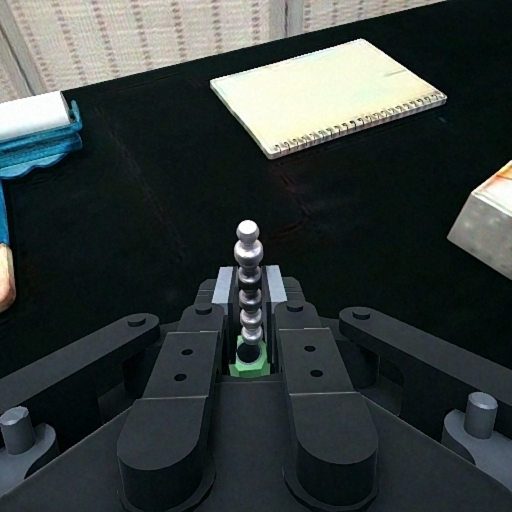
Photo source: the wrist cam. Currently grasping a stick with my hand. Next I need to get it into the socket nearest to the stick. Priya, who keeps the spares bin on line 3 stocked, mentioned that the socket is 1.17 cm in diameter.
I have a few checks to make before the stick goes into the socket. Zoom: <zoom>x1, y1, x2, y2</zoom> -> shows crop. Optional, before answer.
<zoom>190, 270, 290, 370</zoom>
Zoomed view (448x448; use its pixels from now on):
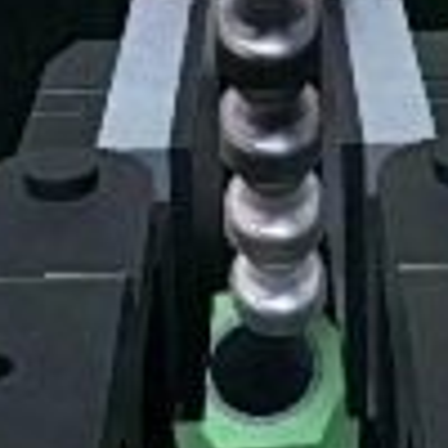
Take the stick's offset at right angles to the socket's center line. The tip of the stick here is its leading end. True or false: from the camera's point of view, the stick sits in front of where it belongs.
False
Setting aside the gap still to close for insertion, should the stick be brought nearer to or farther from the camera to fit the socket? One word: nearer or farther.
nearer
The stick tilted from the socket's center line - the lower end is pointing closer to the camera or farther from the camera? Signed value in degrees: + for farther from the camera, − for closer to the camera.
-1
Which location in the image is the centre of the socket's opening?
(261, 366)
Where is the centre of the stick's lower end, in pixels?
(278, 293)
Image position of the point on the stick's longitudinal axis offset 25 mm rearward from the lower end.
(273, 175)
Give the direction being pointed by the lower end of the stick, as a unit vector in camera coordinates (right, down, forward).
[0.01, 0.63, 0.78]
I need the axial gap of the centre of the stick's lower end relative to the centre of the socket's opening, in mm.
6.8
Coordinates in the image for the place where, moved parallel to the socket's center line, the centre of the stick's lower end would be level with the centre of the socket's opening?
(280, 321)
